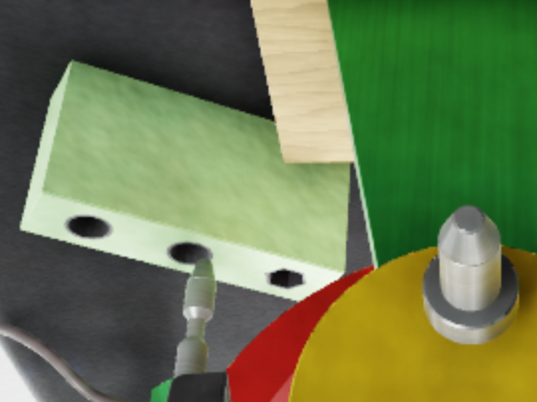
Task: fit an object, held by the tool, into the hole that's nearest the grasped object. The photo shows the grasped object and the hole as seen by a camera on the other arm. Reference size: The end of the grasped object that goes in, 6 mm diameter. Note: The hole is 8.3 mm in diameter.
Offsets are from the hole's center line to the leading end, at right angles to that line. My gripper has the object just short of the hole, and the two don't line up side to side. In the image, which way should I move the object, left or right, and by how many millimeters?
Left, 3 mm
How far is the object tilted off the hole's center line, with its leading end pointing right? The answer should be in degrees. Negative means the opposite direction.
0
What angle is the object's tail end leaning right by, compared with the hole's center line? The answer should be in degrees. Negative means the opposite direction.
0
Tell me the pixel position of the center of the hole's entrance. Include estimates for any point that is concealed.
(189, 253)
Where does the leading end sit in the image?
(204, 261)
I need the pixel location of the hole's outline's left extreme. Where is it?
(169, 251)
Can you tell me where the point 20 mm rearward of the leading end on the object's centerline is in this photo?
(192, 352)
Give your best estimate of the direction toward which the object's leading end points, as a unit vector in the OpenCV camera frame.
[0.02, -0.74, 0.67]
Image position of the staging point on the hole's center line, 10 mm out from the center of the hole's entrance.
(183, 297)
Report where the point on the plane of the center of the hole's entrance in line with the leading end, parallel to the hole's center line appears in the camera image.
(205, 253)
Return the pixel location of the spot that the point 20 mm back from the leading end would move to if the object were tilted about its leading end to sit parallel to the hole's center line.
(192, 352)
